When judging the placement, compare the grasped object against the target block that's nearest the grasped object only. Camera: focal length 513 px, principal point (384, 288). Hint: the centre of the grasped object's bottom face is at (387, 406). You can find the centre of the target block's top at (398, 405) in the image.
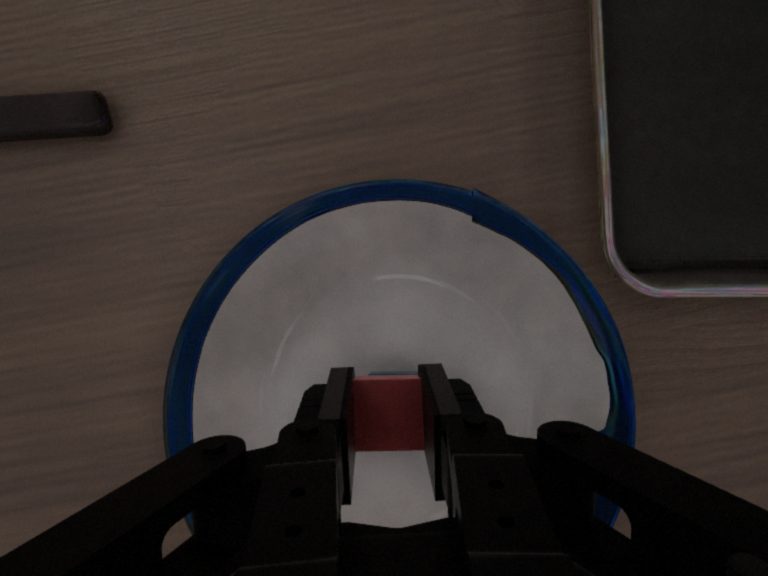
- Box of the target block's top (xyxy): [367, 373, 430, 438]
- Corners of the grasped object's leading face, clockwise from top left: (355, 375), (418, 374), (420, 437), (356, 438)
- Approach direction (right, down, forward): [0.01, 0.11, 0.99]
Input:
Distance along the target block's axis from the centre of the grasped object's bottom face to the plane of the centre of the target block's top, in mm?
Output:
Unclear when looking along the axis: probably 0 to 13 mm. A look from the side would settle it.
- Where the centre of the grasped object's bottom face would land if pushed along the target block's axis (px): (387, 405)
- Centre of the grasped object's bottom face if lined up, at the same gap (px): (399, 406)
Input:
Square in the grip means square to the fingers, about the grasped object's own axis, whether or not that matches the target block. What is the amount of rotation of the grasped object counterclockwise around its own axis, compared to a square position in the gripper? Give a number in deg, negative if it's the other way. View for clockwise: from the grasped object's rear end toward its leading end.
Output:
-1
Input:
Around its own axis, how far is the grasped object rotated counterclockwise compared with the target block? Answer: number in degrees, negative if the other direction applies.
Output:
1
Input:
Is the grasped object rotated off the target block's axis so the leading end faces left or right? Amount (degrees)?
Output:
1° left
